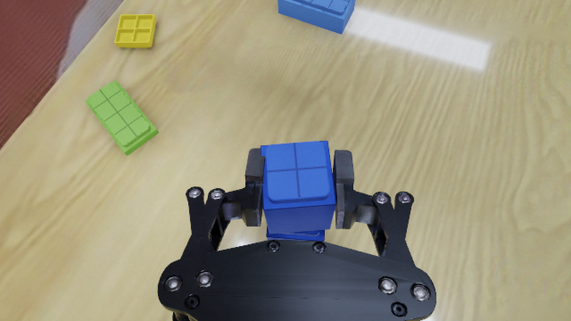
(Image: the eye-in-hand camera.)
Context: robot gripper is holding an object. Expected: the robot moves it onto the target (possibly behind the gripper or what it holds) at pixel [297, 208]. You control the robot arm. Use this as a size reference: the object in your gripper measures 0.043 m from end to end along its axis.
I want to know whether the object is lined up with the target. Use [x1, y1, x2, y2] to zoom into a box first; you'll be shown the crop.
[240, 120, 360, 240]
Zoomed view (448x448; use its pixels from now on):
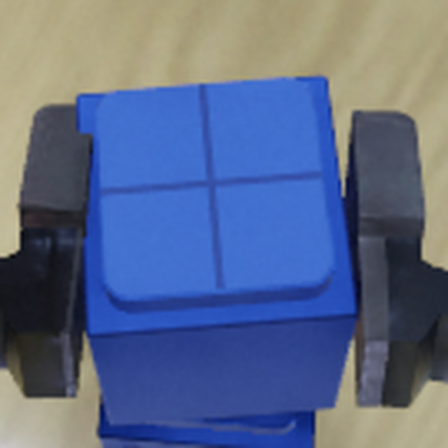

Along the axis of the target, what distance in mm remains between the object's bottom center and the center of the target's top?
Can't tell exactly from nearly end-on: probably 0 to 15 mm. A look from the side would help.

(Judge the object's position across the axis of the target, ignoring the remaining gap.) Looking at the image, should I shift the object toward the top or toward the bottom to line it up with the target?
Shift it toward the bottom of the image.

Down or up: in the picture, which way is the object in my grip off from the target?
up

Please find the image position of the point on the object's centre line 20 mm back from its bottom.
(212, 257)

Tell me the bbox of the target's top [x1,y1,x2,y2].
[110, 234, 310, 431]

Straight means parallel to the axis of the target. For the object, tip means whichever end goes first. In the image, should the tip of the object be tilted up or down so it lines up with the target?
up

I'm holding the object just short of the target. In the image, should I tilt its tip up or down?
Up

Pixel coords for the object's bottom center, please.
(213, 309)

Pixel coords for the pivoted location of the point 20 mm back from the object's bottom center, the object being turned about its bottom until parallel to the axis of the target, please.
(212, 267)

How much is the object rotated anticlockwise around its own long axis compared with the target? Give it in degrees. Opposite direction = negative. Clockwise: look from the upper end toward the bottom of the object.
9

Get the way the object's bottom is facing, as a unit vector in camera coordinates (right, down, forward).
[0.03, 0.43, 0.90]

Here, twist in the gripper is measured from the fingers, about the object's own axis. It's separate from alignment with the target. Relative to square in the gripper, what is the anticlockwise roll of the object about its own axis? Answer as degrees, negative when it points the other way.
6

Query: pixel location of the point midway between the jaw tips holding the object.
(222, 175)

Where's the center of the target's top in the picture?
(212, 330)

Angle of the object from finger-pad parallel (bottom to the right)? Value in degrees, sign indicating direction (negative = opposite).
0

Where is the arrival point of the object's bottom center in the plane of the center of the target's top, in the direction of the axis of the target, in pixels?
(213, 314)
